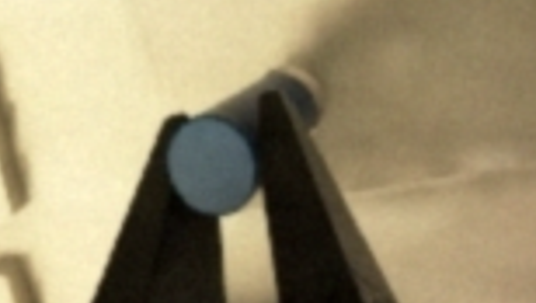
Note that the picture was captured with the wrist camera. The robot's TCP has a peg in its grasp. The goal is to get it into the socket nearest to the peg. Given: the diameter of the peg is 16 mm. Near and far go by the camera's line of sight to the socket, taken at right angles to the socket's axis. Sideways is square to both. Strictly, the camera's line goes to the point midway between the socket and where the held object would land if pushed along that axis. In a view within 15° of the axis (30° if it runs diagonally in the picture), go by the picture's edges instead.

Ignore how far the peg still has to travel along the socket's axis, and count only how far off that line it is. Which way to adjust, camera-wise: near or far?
Far.
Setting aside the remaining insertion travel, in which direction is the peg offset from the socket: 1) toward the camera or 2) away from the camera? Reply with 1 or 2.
1
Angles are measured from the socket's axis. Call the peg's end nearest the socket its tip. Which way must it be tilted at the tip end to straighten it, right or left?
left
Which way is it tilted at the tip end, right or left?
right
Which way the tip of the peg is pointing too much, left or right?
It points too much to the right.
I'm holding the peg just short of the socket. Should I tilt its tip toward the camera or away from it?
Toward the camera.
